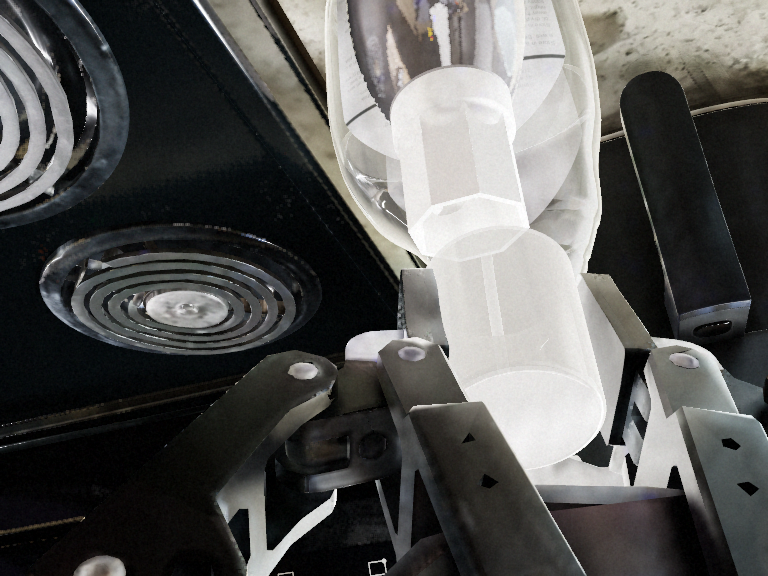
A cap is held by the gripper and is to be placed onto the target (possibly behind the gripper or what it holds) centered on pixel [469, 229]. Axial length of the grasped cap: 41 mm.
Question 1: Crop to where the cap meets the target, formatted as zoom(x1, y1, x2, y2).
zoom(250, 120, 650, 520)
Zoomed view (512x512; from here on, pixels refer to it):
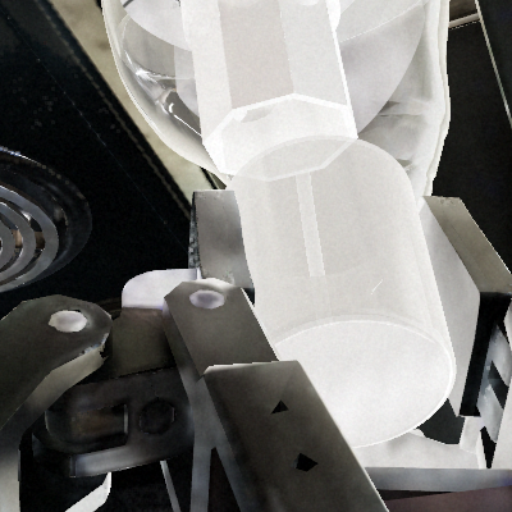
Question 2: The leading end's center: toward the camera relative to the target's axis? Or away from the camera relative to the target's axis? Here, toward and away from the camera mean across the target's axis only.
Away
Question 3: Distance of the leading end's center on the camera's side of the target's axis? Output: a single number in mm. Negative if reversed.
-2.2
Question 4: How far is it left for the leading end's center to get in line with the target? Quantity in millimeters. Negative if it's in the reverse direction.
4.2
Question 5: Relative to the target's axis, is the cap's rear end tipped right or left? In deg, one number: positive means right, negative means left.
0
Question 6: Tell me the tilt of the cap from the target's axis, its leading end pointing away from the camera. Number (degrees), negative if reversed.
20
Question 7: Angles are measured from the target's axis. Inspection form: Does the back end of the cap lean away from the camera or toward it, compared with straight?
The back end leans 20° toward the camera.
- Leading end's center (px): [315, 212]
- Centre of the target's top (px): [280, 140]
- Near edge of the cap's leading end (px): [303, 136]
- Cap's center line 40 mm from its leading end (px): [346, 384]
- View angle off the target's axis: 57 degrees
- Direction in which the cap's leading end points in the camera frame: [-0.01, -0.66, 0.75]
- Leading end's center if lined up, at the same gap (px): [292, 210]
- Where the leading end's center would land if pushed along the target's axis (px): [303, 142]
